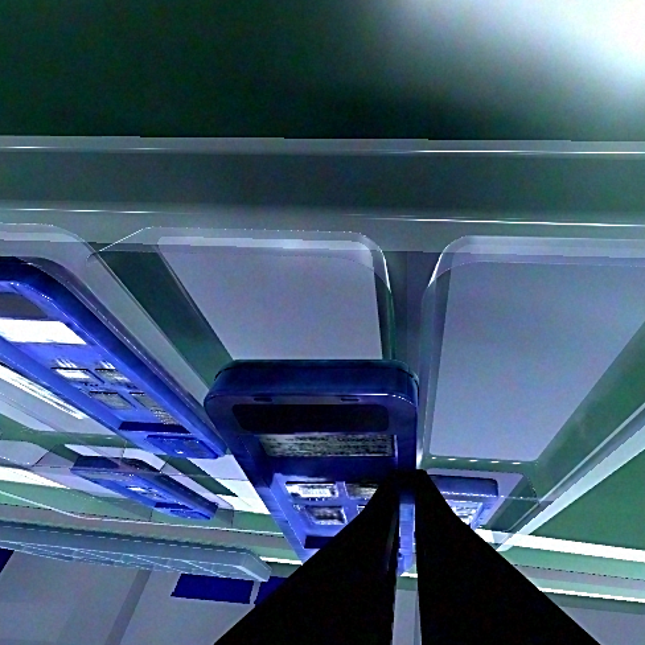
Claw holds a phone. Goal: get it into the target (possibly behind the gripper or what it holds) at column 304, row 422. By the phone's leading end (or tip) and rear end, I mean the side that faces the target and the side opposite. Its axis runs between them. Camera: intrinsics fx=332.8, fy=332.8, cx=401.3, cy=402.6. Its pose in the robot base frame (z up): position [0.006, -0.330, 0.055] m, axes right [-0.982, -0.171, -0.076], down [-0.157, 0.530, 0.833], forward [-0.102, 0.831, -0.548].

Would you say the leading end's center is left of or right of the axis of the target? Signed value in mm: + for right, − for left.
24.6
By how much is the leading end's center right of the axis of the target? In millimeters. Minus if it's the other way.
24.6
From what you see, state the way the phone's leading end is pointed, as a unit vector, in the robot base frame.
[0.03, 0.20, -0.98]
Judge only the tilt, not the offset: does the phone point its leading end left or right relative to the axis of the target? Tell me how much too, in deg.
1 degree left
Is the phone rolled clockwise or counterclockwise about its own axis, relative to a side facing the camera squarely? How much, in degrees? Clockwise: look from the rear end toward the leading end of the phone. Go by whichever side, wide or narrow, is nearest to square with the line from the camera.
10 degrees counterclockwise
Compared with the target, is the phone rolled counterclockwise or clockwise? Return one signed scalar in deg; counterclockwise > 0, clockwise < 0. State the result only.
0
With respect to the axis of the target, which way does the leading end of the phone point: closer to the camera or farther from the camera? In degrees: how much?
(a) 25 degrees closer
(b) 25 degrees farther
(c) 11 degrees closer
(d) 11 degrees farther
d
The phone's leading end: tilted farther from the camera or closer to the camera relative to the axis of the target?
farther
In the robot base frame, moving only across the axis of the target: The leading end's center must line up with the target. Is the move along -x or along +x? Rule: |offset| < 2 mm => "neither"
+x
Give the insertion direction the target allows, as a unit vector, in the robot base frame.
[0.00, 0.00, -1.00]
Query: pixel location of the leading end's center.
(352, 484)
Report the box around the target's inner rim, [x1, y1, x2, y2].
[53, 250, 402, 489]
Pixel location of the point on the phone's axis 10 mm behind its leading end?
(349, 507)
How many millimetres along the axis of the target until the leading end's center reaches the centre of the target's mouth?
24.4 mm
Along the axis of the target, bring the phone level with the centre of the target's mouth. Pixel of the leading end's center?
(361, 430)
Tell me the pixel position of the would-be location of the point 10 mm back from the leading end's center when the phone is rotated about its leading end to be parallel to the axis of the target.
(348, 509)
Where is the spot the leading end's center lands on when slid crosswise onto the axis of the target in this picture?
(290, 476)
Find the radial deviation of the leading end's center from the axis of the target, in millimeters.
24.7
